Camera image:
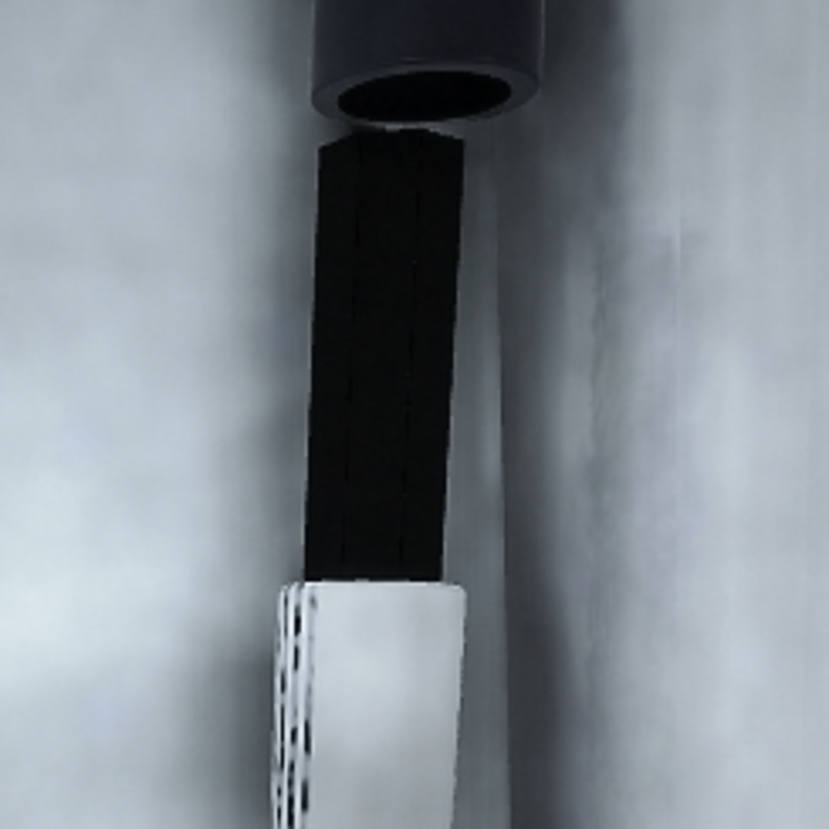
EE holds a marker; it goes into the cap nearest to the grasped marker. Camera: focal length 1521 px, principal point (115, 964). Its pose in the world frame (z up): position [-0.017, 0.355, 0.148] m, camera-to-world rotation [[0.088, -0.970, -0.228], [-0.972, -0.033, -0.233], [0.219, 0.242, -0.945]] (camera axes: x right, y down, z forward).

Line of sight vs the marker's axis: 72.5°
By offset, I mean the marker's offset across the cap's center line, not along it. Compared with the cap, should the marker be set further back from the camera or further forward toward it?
Further forward
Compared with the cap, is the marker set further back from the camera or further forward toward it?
Further back
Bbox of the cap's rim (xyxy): [336, 66, 512, 118]
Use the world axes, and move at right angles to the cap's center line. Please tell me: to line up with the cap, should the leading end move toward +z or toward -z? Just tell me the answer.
+z
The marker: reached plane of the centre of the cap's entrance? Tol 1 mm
No
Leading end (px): (391, 154)
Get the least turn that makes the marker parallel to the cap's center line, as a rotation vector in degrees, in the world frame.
[0, -4, 2]
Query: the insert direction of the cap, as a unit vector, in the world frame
[1.00, 0.10, 0.00]
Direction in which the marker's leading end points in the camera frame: [0.02, -0.98, -0.18]
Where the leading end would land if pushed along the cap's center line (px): (393, 103)
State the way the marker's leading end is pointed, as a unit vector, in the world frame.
[1.00, 0.06, -0.06]
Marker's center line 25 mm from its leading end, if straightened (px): (381, 443)
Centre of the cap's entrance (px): (423, 93)
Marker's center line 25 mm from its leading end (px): (378, 441)
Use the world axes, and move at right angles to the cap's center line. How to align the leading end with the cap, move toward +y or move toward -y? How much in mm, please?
1.4 mm -y
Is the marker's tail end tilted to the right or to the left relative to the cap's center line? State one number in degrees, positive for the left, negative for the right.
+0.7
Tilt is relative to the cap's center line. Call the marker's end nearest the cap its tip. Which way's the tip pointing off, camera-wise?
Away from the camera.
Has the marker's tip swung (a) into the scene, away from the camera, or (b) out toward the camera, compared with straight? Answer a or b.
a
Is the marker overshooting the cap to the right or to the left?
left
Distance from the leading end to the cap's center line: 3.7 mm
